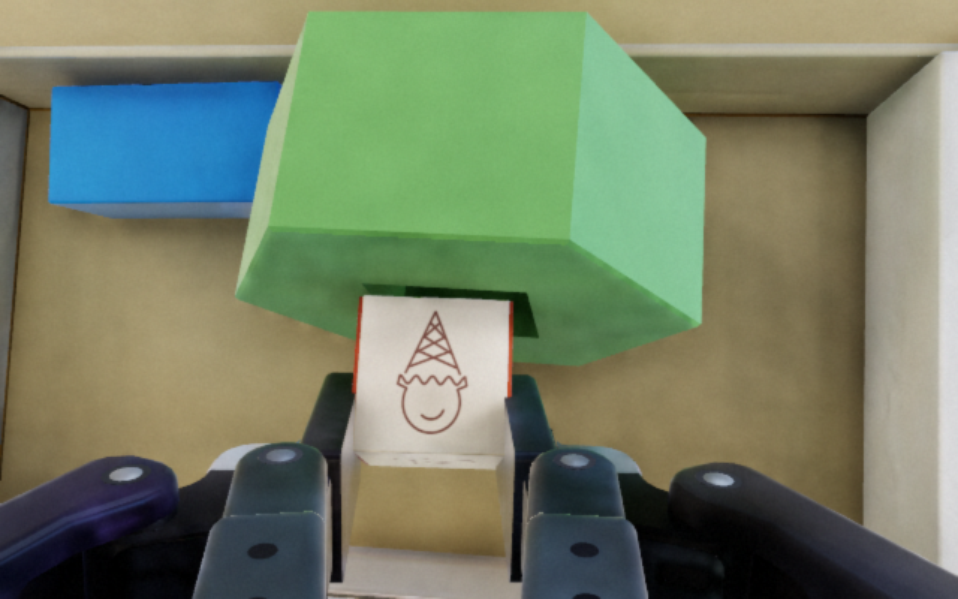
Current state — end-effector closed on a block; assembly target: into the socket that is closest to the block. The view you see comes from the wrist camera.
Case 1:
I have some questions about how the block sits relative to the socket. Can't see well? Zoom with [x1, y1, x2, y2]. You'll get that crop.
[160, 179, 580, 599]
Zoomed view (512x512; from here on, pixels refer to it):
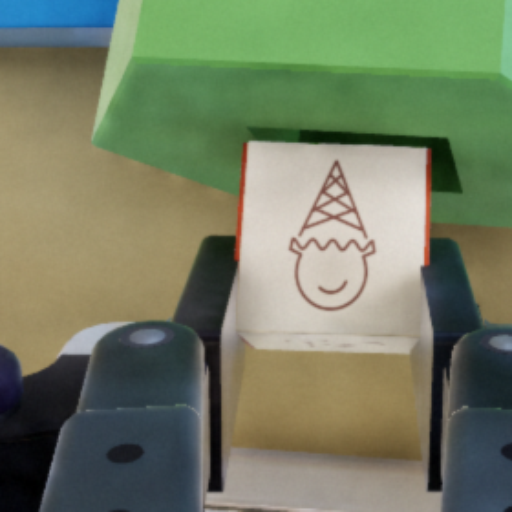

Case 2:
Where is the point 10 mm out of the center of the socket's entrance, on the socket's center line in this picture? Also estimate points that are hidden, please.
(355, 223)

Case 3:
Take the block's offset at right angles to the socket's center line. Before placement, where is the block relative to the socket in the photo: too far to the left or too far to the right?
It's too far to the left.

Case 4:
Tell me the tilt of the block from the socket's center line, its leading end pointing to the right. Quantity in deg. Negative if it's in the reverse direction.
-4.2

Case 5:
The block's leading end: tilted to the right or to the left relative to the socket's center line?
left

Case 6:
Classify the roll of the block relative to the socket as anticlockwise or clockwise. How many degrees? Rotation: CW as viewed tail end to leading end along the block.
9.0 deg clockwise

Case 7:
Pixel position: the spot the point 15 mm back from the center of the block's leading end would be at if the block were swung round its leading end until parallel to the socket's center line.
(329, 261)

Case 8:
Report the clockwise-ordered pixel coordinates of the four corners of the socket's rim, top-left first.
(245, 126), (448, 137), (463, 193), (293, 182)

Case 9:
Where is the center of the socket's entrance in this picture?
(362, 162)

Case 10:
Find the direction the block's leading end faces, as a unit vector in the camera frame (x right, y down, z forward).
[0.03, -0.96, 0.28]

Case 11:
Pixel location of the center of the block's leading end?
(340, 168)

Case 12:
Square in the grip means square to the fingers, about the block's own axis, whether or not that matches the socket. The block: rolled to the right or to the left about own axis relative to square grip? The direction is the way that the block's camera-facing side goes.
left

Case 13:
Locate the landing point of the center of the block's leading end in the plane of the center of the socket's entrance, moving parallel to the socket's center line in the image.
(341, 160)

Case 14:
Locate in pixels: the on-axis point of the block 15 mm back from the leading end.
(336, 261)
